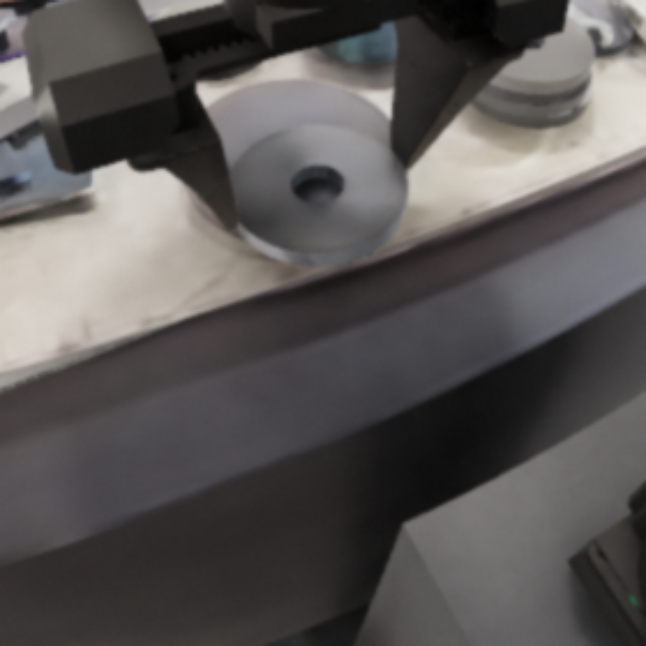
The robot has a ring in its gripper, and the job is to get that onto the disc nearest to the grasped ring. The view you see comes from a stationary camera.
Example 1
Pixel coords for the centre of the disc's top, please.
(290, 146)

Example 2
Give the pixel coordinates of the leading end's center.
(318, 196)

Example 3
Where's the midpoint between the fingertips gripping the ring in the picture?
(315, 195)

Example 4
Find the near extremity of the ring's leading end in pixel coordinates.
(320, 266)

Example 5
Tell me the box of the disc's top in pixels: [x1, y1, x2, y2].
[180, 79, 401, 231]

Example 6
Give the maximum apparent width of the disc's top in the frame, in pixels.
221

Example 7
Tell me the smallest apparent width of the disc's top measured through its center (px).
151

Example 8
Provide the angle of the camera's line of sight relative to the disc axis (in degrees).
47.3

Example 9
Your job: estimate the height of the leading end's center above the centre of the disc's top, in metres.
0.0017

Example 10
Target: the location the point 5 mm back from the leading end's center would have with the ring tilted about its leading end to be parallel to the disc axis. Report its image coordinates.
(318, 188)

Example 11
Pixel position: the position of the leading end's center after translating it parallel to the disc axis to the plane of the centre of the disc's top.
(318, 199)

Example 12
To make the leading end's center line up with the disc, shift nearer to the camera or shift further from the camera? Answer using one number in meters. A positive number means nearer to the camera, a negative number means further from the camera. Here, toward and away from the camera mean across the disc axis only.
-0.0325

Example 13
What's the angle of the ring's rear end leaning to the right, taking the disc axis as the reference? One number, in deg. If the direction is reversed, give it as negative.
-0.9
